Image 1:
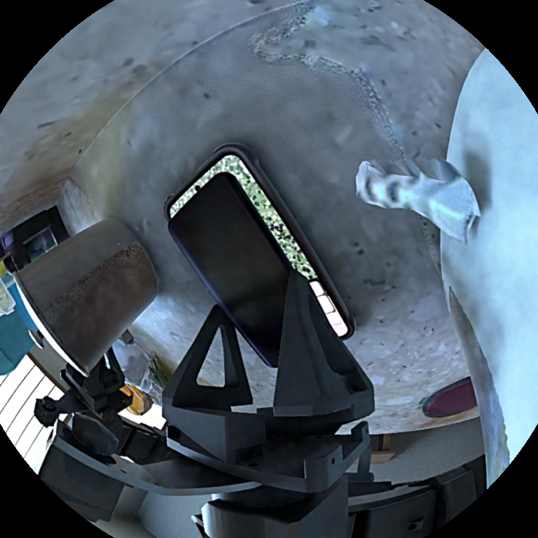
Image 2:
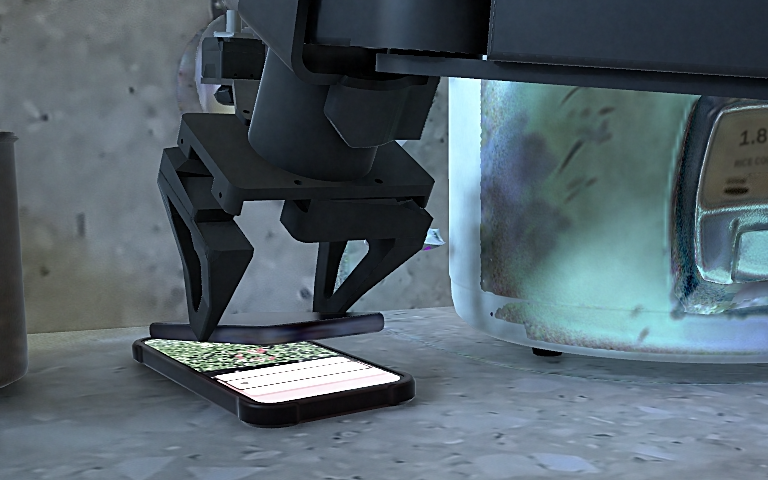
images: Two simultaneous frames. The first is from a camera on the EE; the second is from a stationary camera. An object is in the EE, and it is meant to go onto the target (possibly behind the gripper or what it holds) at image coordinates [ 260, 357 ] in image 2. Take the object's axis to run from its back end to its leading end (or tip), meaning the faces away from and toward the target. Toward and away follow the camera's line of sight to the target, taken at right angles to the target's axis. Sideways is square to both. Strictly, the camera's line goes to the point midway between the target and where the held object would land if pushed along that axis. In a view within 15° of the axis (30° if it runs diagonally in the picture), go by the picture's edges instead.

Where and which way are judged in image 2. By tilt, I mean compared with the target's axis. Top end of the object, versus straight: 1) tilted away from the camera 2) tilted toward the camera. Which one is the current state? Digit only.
1
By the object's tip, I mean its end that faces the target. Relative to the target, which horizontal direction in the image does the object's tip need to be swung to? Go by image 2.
Left
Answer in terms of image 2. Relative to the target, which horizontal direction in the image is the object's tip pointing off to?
Right
